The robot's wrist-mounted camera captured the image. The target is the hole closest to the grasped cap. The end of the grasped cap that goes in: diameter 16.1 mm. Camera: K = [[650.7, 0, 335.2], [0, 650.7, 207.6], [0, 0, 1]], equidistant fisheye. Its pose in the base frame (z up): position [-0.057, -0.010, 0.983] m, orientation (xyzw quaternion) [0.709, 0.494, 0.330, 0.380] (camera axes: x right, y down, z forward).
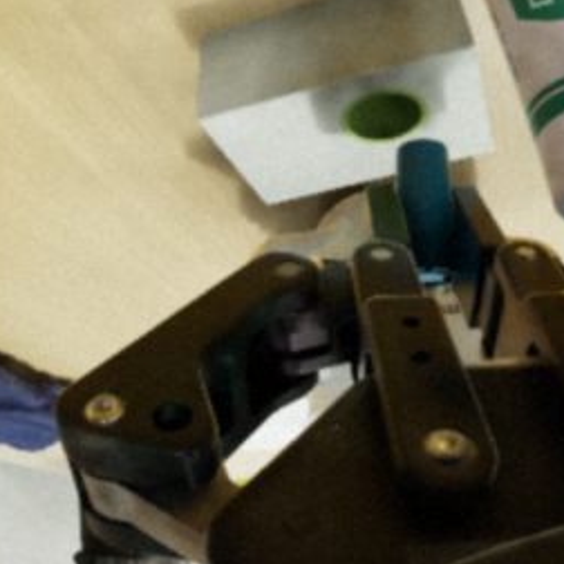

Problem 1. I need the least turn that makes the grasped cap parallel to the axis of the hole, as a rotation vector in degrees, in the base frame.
[-9, -6, 0]
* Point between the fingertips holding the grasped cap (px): [417, 219]
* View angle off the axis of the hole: 53 degrees
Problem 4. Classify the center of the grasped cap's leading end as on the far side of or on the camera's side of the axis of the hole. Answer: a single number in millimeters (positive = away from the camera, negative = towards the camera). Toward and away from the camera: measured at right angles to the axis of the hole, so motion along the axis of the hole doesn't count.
2.1
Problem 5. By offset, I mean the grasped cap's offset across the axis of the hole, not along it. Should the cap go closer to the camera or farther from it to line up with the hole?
Closer
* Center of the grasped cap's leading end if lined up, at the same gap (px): [390, 151]
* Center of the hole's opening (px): [384, 117]
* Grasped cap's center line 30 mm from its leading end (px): [425, 258]
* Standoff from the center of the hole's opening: 11.1 mm
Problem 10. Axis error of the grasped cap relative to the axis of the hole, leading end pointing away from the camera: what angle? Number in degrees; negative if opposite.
-7
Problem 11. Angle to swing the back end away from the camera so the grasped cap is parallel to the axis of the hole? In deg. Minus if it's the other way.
-7
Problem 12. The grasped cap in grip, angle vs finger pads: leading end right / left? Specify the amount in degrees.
Right, 2 degrees
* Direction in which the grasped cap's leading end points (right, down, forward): [0.02, -0.93, 0.36]
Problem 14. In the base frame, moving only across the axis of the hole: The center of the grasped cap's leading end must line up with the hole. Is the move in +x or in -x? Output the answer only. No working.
-x
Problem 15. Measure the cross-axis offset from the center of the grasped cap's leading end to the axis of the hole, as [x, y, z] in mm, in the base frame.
[-2.9, -8.1, 0.0]
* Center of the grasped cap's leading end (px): [422, 149]
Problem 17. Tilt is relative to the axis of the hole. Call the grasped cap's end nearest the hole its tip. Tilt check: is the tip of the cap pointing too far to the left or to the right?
right
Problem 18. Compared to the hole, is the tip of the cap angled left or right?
Right.
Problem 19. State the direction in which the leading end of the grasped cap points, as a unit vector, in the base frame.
[-0.11, 0.15, -0.98]
